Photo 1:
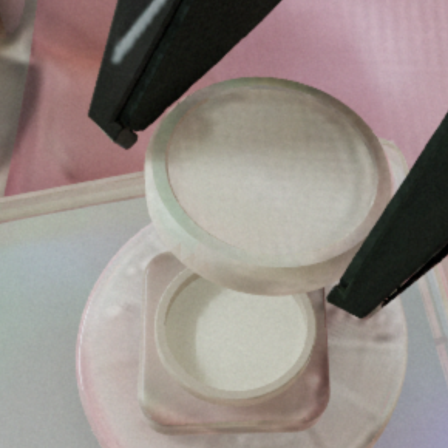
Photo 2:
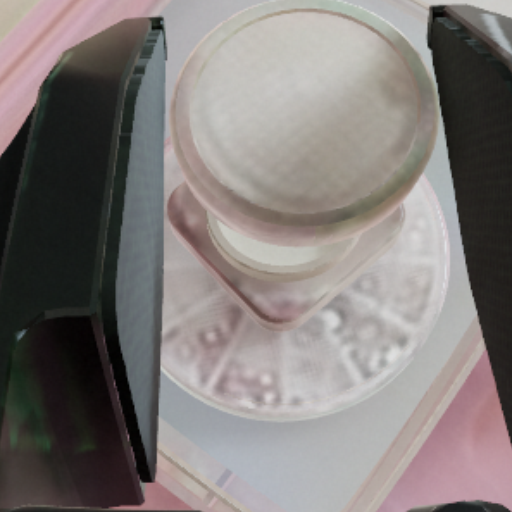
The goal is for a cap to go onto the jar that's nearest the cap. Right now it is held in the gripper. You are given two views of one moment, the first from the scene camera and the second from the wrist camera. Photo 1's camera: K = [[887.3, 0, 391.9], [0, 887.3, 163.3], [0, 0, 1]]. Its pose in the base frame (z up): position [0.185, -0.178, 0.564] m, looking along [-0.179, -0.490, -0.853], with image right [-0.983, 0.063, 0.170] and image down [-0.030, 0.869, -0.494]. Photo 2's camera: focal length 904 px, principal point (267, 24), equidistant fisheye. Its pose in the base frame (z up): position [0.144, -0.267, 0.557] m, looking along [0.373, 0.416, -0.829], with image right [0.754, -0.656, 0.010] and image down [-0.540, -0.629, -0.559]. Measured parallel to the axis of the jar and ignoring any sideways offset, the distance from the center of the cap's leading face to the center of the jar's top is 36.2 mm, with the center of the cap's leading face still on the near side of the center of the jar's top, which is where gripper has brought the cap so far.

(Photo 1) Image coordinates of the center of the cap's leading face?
(268, 192)
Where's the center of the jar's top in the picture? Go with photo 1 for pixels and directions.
(236, 324)
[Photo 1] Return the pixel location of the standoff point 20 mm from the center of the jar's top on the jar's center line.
(239, 276)
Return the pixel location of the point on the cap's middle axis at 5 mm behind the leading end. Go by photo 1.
(272, 171)
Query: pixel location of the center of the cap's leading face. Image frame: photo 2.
(303, 128)
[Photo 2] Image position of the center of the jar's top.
(286, 199)
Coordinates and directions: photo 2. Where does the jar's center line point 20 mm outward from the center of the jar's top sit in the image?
(290, 143)
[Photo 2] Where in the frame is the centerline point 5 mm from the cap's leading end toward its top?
(306, 111)
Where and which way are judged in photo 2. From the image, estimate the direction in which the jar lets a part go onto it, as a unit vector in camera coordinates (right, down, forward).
[-0.01, 0.56, 0.83]
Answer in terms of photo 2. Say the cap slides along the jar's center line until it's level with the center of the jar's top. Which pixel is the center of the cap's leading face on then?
(293, 234)
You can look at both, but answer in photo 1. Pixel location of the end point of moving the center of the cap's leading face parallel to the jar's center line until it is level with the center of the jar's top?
(256, 294)
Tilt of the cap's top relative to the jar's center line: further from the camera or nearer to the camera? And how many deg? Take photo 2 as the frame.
nearer, 5°
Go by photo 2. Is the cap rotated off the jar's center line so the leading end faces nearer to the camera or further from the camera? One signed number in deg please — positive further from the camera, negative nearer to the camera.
5
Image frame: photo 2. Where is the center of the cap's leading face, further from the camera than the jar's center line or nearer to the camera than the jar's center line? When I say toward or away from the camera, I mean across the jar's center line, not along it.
nearer
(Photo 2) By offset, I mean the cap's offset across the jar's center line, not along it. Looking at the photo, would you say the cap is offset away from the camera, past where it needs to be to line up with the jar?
No
